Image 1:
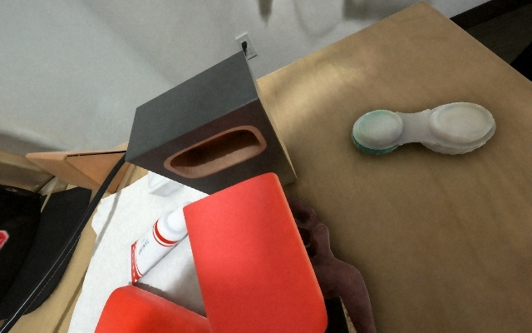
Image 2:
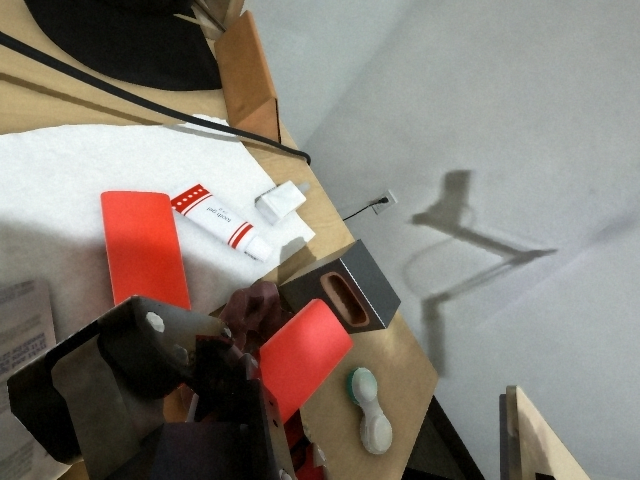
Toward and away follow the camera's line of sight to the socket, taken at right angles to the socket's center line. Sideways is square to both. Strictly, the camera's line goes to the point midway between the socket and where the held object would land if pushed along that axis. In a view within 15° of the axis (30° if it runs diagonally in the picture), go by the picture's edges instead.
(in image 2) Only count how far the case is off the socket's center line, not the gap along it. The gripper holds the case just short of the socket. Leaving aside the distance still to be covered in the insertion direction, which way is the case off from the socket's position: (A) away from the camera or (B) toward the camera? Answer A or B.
A
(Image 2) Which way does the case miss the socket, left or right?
right
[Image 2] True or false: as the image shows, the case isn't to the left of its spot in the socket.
True
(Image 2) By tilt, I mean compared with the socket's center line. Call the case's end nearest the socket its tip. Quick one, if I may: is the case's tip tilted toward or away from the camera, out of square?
Toward
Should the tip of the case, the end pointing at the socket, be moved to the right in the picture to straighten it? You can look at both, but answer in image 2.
No
